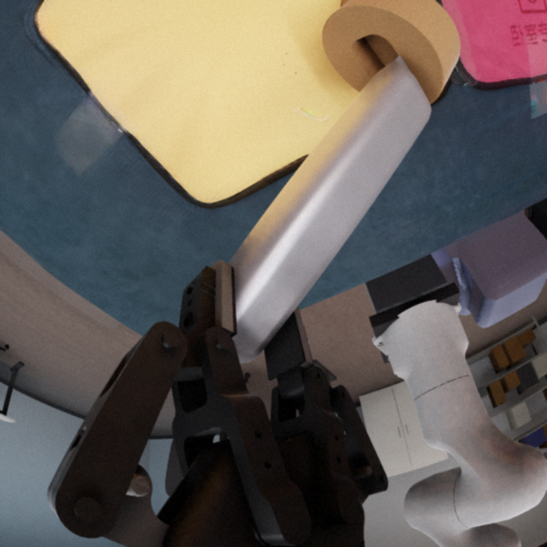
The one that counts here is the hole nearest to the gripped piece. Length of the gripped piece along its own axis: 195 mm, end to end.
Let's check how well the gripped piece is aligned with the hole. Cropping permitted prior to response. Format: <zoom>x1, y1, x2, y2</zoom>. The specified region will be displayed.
<zoom>250, 0, 510, 260</zoom>
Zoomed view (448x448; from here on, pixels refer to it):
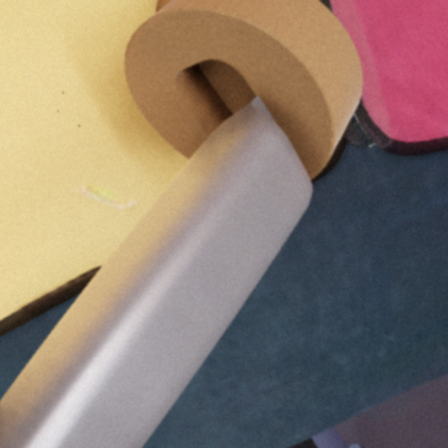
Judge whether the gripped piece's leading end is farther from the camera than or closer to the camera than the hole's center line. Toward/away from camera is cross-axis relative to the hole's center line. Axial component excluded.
closer
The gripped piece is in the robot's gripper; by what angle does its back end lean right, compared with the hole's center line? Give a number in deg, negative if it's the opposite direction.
-2
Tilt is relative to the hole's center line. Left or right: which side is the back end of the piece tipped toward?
Left
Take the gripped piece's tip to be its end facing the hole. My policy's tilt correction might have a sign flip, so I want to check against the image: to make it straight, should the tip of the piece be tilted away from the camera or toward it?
The tip should be tilted away from the camera.
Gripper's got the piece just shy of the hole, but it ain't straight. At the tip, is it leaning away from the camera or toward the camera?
Toward
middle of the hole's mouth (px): (223, 106)
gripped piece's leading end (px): (284, 137)
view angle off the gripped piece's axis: 46 degrees
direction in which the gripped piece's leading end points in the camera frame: [0.59, -0.80, -0.10]
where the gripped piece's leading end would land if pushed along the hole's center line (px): (287, 132)
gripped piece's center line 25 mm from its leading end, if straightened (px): (257, 178)
